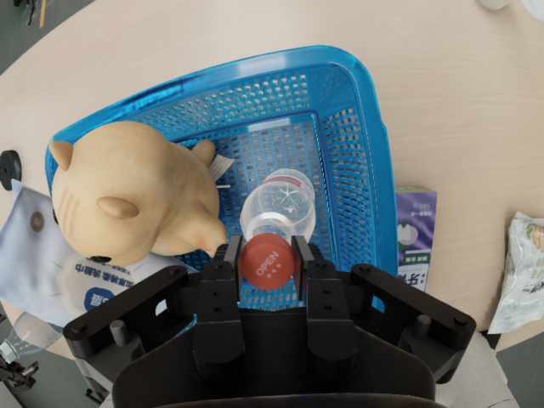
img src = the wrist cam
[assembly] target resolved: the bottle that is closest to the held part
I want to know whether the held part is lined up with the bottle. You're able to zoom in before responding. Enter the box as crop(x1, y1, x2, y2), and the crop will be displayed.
crop(230, 190, 340, 300)
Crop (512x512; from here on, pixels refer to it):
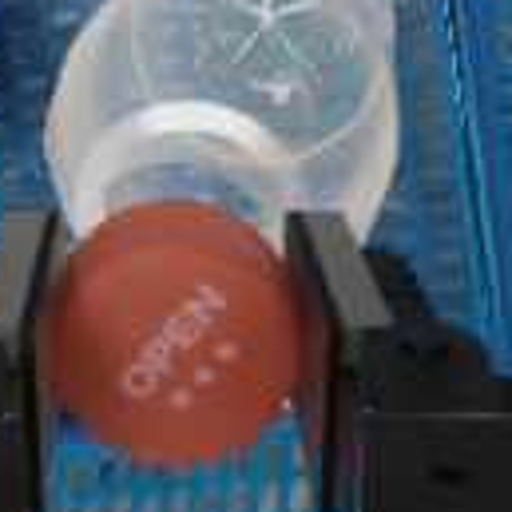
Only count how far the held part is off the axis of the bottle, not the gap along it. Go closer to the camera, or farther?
Closer.
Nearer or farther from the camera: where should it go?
nearer
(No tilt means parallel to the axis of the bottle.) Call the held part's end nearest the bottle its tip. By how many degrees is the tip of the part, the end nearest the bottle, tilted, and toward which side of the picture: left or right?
8° to the left
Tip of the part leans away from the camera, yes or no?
Yes
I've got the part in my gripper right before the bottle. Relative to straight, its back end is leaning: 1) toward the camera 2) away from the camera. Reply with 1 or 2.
1
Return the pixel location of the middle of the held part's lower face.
(174, 309)
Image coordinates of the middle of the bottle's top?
(190, 217)
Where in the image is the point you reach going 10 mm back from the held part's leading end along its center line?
(176, 343)
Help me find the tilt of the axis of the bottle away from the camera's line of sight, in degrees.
21
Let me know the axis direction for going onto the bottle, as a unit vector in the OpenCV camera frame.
[0.13, -0.23, 0.97]
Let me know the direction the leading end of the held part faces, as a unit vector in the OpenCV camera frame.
[-0.03, -0.20, 0.98]
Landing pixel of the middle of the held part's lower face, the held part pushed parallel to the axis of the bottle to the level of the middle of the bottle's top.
(193, 255)
